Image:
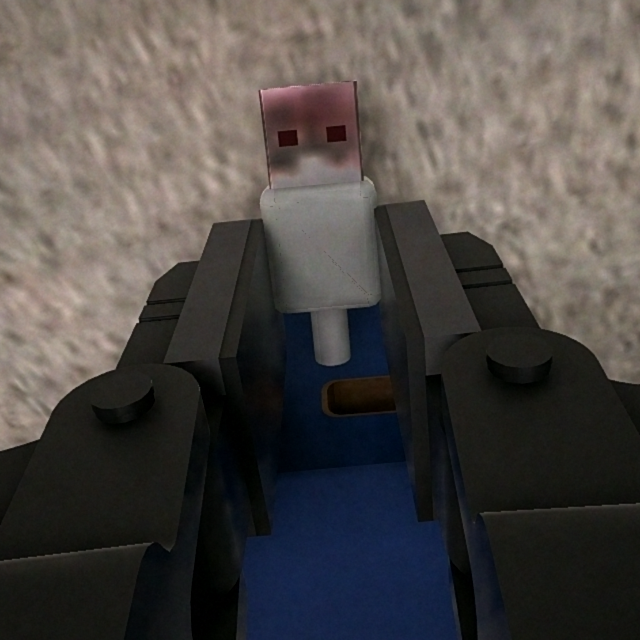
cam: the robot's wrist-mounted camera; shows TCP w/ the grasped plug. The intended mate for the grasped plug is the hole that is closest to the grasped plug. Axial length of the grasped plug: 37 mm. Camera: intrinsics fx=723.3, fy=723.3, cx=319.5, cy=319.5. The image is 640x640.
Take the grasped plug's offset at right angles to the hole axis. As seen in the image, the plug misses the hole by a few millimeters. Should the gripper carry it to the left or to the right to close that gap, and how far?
To the right, 6.5 mm
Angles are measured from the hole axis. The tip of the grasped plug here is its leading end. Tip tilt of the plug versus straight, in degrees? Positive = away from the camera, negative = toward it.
-13°
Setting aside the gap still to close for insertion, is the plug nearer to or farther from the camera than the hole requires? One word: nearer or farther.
farther
